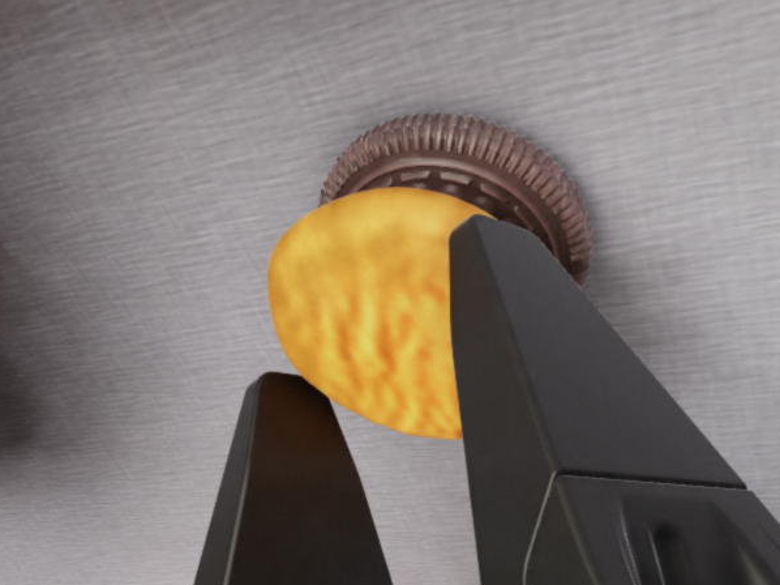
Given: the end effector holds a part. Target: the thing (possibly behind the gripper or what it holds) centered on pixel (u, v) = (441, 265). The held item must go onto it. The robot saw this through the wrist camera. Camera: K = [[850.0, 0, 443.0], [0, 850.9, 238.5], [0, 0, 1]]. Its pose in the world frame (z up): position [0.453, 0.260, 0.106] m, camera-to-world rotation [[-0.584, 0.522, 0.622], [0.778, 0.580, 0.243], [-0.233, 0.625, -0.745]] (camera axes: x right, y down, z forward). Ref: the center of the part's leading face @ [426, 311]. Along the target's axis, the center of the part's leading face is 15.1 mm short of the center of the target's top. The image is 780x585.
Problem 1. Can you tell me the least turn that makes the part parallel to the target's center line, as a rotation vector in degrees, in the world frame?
[-1, -1, 0]

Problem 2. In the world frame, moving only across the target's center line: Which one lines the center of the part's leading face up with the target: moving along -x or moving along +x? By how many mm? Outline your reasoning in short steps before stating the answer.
Move right ≈ -0.1 mm, along [-0.38, 0.93, 0.00]
Move farther from the camera ≈ 5.1 mm, along [0.93, 0.38, 0.00]
x: -0.1 × -0.38 + 5.1 × 0.93 = 4.8 mm
=> +x, 4.8 mm

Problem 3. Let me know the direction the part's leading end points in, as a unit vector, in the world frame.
[-0.02, 0.02, -1.00]

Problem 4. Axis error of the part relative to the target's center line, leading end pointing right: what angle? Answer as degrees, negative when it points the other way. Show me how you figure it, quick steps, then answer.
Leading end at [426, 311]
10 mm back along its center line: [405, 364]
If it were straight, that would be at [407, 364]
The difference has a component of 1.7 px left
At about 7.72 px/mm, that's 1.7 / 7.72 = 0.2 mm
Its back end leans asin(0.2 / 10) = 1° that way, so its leading end points right
=> 1

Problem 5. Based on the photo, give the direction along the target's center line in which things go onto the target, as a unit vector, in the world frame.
[0.00, 0.00, -1.00]

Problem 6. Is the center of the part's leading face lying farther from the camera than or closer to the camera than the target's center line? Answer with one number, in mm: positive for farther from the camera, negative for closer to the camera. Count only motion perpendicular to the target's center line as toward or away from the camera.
-5.1

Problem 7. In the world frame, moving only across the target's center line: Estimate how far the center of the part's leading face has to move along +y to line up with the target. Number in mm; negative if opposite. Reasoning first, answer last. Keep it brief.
Move right ≈ -0.1 mm, along [-0.38, 0.93, 0.00]
Move farther from the camera ≈ 5.1 mm, along [0.93, 0.38, 0.00]
y: -0.1 × 0.93 + 5.1 × 0.38 = 1.8 mm
=> 1.8

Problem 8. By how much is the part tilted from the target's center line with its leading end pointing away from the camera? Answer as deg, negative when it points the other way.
0
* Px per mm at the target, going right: 6.4
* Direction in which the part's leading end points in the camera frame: [0.26, -0.62, 0.74]
